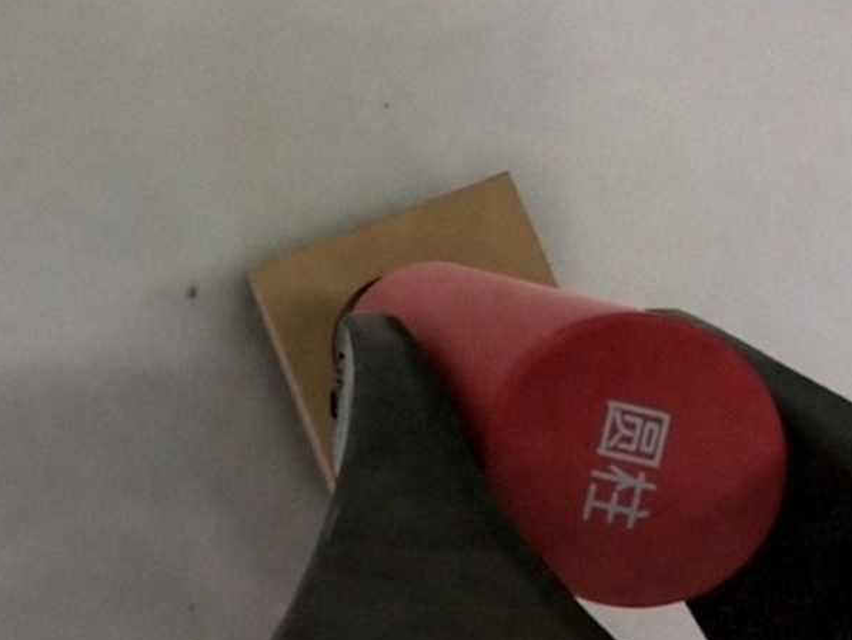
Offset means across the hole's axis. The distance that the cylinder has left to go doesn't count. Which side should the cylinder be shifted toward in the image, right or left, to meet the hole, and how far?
Right, 2.4 mm
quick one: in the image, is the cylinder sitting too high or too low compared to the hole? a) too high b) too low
a
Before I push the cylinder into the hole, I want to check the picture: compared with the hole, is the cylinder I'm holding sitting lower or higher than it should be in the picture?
higher
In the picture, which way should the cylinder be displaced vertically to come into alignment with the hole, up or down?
Down
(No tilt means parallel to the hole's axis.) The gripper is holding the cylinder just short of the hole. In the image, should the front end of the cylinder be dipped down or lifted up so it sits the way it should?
down
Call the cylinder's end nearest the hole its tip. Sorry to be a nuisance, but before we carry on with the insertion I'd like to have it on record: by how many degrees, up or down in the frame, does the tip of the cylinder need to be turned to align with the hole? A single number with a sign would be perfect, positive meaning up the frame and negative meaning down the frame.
-7°
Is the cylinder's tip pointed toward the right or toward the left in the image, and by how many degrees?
Toward the left, 4°
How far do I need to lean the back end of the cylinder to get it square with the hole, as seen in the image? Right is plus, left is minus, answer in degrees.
-4°
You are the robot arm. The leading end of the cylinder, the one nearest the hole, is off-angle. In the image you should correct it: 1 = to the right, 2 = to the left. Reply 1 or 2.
1
